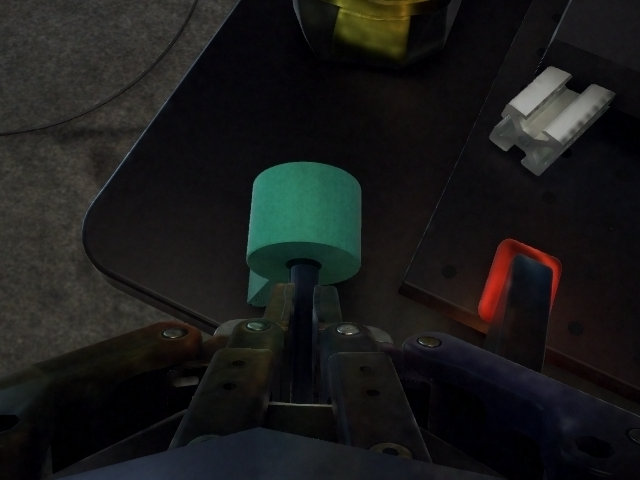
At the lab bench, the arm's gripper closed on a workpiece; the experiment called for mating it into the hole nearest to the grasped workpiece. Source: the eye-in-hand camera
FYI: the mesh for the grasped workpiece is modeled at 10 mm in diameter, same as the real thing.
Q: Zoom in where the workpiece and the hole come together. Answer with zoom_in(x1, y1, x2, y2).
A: zoom_in(260, 220, 420, 380)
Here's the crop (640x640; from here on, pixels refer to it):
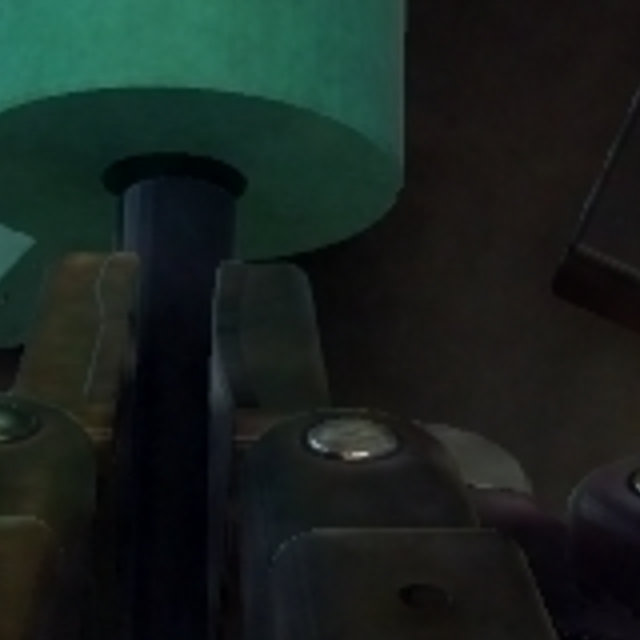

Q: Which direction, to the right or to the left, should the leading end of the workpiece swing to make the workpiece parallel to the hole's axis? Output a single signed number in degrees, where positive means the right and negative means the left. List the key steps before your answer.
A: Leading end at [176, 203]
30 mm back along its center line: [164, 555]
If it were straight, that would be at [159, 567]
The difference has a component of 4.6 px to the right
At about 13.21 px/mm, that's 4.6 / 13.21 = 0.3 mm
Its rear end leans asin(0.3 / 30) = 1° that way, so its leading end points to the left
Answer: 1

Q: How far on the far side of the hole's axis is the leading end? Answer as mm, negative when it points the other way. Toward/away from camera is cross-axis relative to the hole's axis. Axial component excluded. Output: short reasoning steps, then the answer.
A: Leading end at [176, 203], hole at [174, 182]
Gap along the axis ≈ 2.8 mm
Pushed straight in, it lands at [178, 172]
Its miss has a component of 10.1 px nearer to the camera
Scale that way ≈ 4.74 px/mm
Offset = 10.1 / 4.74 = 2.1 mm
Answer: -2.1

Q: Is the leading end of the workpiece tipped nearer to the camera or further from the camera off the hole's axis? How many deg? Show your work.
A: Leading end at [176, 203]
30 mm back along its center line: [164, 555]
If it were straight, that would be at [159, 567]
The difference has a component of 10.1 px nearer to the camera
At about 3.25 px/mm, that's 10.1 / 3.25 = 3.1 mm
Its rear end leans asin(3.1 / 30) = 6° that way, so its leading end points further from the camera
Answer: further, 6°

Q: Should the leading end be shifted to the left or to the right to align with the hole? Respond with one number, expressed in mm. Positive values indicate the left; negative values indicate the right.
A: 0.3
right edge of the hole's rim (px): [247, 185]
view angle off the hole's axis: 67°
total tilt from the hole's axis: 6°
